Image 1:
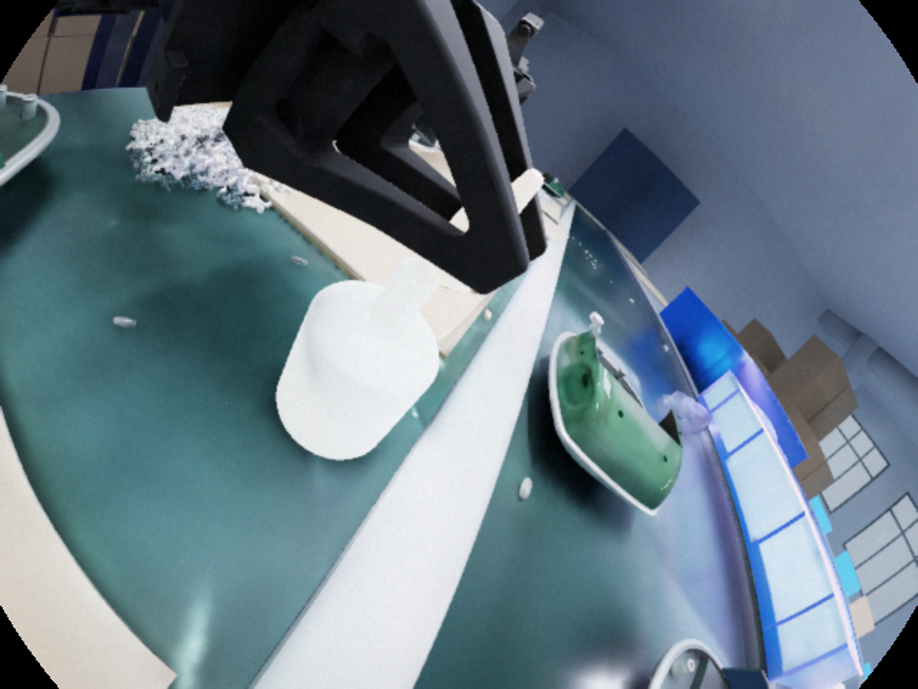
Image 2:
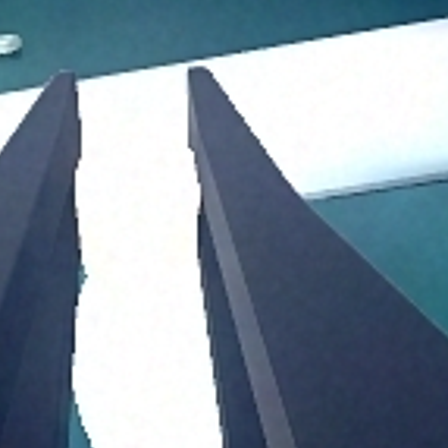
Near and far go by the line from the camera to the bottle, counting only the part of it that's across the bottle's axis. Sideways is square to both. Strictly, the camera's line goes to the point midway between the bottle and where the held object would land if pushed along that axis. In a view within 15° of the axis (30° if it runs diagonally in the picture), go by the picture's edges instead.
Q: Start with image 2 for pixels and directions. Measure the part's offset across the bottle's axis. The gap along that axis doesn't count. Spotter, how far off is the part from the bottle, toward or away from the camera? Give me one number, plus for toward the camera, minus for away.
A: -6.2 mm
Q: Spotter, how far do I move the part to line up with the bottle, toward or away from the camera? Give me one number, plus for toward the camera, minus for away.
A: +6.2 mm
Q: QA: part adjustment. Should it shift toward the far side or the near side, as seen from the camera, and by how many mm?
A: Near side, 6.2 mm
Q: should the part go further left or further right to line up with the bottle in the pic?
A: further right
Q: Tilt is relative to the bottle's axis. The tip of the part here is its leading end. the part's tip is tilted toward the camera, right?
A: yes
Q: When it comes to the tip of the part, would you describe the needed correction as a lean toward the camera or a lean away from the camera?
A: Away
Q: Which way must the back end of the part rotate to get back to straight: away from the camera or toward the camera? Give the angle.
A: Toward the camera, 3°
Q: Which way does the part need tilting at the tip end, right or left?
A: Right
